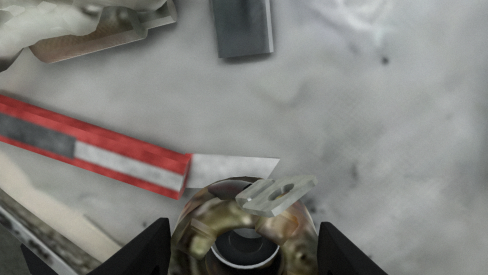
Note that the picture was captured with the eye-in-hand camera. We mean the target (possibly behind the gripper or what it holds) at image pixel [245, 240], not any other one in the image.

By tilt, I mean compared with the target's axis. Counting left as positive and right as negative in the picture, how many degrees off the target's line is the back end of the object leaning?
-7.2°
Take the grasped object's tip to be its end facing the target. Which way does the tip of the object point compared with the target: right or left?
Left
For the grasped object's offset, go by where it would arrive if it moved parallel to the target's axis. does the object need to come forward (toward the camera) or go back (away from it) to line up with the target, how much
back, 4.1 mm
